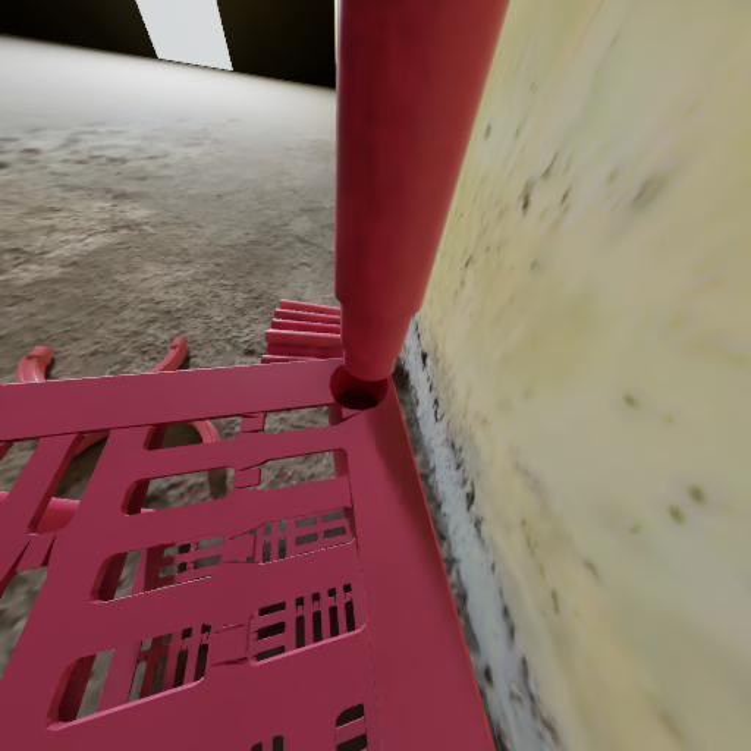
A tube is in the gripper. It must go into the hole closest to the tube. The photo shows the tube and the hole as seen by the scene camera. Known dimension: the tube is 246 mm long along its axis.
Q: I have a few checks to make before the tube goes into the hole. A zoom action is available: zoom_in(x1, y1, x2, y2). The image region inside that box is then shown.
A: zoom_in(190, 100, 560, 470)
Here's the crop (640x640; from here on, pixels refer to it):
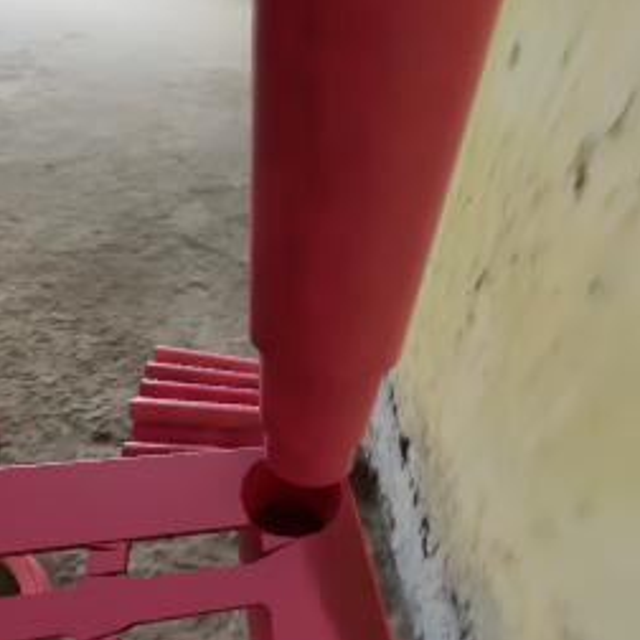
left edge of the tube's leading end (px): [264, 450]
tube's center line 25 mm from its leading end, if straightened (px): [324, 356]
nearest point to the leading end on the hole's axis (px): [294, 472]
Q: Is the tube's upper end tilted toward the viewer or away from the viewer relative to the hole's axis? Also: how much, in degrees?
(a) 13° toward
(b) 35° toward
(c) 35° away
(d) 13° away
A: d
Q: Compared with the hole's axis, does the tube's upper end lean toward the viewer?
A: no
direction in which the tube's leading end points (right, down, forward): [-0.13, 0.73, 0.67]
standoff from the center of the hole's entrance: 7.2 mm
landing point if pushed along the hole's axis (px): [305, 476]
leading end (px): [308, 456]
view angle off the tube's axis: 51°
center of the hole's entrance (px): [291, 492]
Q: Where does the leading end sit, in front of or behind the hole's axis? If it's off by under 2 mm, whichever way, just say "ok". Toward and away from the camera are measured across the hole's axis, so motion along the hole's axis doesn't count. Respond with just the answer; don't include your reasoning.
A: behind
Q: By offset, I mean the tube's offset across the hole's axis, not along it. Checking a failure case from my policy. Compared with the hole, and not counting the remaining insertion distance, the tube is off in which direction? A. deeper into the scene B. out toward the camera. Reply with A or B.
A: A
